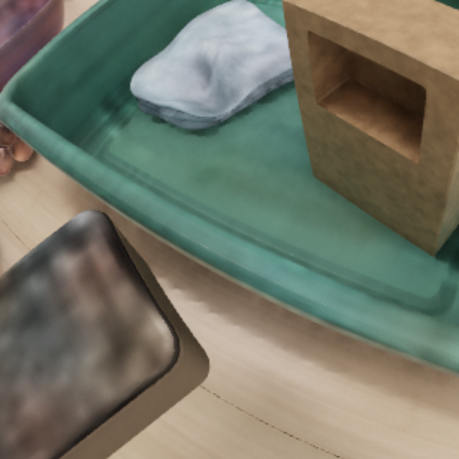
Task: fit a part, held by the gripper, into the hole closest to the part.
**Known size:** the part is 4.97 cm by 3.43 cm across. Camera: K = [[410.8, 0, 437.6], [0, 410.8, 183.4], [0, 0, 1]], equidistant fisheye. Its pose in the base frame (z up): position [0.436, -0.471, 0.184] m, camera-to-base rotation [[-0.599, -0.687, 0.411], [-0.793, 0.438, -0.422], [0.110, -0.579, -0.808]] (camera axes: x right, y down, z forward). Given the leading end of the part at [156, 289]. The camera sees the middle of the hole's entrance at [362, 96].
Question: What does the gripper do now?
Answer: Tilt the part's tail end 9° toward the bottom of the picture, pivoting on its leading end. Roll it 9° counterclockwise, as seen from its tail end. Then slide it straight in.
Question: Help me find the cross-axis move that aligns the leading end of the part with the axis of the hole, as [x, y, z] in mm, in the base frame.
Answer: [0.2, 0.1, 0.6]
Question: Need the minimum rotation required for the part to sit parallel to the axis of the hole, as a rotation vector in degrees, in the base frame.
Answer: [-5, -2, 7]
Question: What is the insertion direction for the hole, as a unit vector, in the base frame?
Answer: [0.33, -0.94, 0.00]
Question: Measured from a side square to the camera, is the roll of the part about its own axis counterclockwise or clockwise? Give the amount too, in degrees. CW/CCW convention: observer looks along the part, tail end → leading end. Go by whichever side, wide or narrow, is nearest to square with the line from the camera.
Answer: counterclockwise, 26°
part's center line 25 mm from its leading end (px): [93, 339]
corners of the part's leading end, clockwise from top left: [102, 204], [142, 254], [214, 361], [181, 340]
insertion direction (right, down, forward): [0.55, -0.64, 0.54]
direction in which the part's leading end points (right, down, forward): [0.64, -0.52, 0.57]
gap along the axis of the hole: 92.2 mm
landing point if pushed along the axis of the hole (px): [362, 98]
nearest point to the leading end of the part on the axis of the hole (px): [155, 288]
